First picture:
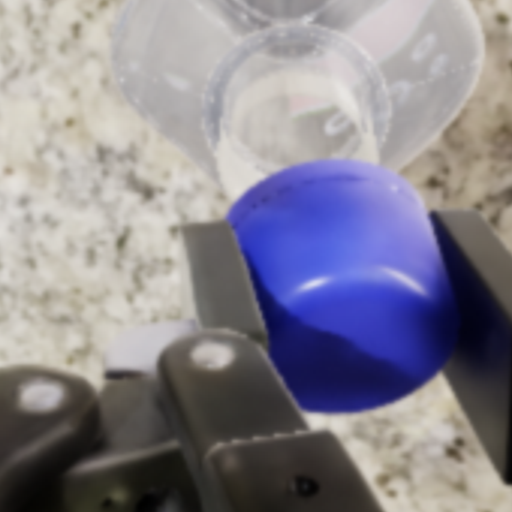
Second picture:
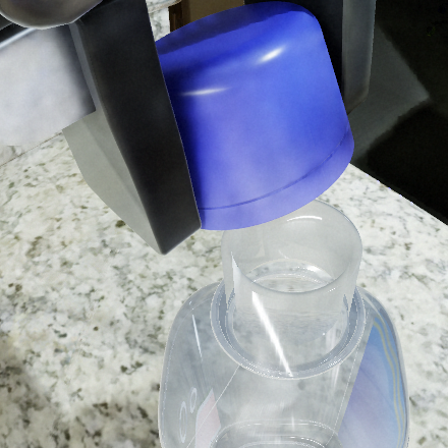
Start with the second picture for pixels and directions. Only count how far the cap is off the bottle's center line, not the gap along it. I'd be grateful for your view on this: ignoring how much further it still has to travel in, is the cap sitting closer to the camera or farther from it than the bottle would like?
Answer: farther
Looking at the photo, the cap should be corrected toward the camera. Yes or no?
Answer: Yes
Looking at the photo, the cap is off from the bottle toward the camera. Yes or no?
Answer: No
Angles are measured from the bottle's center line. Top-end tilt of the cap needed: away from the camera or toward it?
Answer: The top end needs tilting 7° toward the camera.
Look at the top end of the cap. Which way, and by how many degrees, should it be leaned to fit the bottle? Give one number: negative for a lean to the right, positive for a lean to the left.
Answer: -19°
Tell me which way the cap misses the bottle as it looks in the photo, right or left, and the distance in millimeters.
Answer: Left, 5.9 millimeters
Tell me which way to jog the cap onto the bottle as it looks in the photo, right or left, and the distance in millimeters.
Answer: Right, 5.9 millimeters
